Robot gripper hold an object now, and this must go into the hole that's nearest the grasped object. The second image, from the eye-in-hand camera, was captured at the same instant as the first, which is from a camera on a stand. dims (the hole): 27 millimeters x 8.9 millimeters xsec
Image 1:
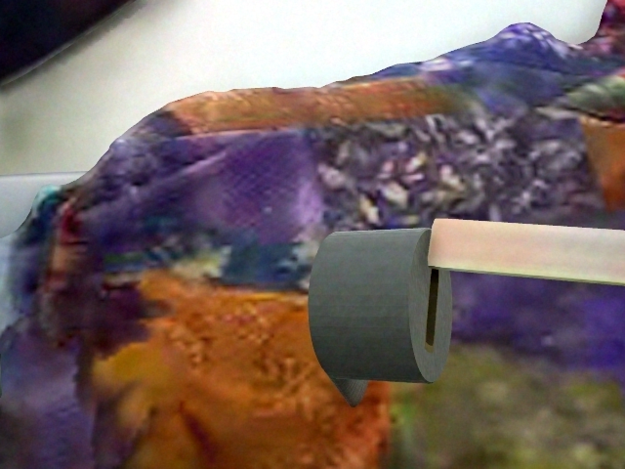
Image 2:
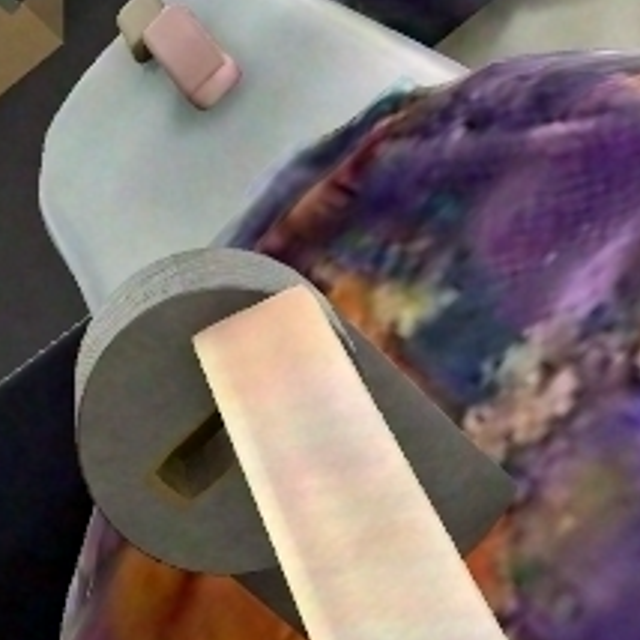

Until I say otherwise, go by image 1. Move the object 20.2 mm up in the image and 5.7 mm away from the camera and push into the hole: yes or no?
No. That move goes the wrong way. Tilt the object's back end 6 degrees up in the image and 9 degrees toward the camera, pivoting on its leading end. Turn it 20 degrees counterclockwise, as seen from its back end. Shift the object 20.2 mm down in the image and 5.7 mm away from the camera. Then slide it straight in.
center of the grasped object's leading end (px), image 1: (429, 242)
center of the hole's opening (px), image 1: (432, 305)
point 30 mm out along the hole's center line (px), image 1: (527, 305)
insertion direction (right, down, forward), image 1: [-0.90, 0.04, 0.44]
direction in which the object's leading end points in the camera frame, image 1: [-0.95, -0.07, 0.30]
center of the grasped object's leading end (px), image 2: (251, 313)
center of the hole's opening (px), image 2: (229, 433)
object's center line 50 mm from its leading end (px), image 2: (312, 441)
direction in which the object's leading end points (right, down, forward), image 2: [-0.24, -0.36, 0.90]
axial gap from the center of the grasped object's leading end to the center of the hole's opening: 1.0 mm
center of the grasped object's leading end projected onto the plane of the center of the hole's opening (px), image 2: (250, 311)
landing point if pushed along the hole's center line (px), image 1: (425, 242)

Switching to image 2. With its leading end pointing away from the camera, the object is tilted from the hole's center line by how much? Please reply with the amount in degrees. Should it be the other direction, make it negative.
-10

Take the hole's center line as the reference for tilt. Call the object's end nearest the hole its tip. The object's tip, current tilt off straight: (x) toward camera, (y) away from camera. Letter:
x
